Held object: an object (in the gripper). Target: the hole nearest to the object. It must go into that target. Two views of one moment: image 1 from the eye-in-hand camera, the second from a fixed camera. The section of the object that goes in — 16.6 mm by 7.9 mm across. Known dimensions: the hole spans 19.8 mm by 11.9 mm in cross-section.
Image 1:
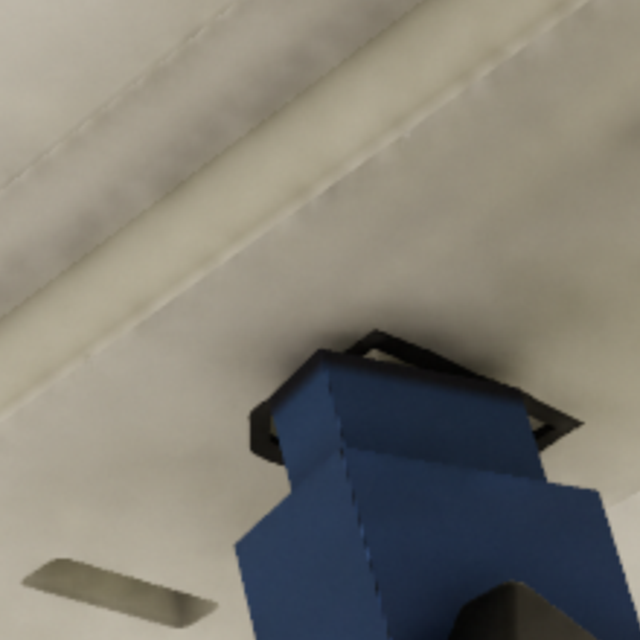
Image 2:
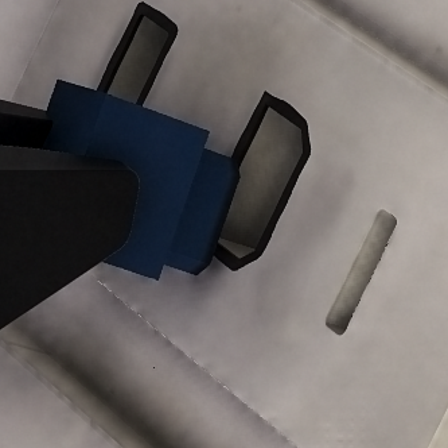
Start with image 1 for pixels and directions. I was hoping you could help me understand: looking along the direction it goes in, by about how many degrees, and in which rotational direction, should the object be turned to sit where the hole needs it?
12.4° clockwise
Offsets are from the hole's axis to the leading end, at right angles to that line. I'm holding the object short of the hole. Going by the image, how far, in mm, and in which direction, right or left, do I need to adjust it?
1 mm, right
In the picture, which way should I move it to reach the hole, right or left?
right
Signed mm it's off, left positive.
1 mm
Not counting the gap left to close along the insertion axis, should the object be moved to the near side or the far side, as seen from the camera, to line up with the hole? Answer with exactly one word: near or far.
far
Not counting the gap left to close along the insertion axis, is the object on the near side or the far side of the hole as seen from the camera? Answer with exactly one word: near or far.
near
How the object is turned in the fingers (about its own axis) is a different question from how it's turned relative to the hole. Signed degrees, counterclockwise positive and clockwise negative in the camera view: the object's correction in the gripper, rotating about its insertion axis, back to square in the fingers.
-13.0°
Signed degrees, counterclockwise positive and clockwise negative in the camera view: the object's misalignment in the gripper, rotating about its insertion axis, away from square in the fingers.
13.0°
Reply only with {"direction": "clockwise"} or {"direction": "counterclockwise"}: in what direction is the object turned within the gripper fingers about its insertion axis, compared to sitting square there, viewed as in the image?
{"direction": "counterclockwise"}
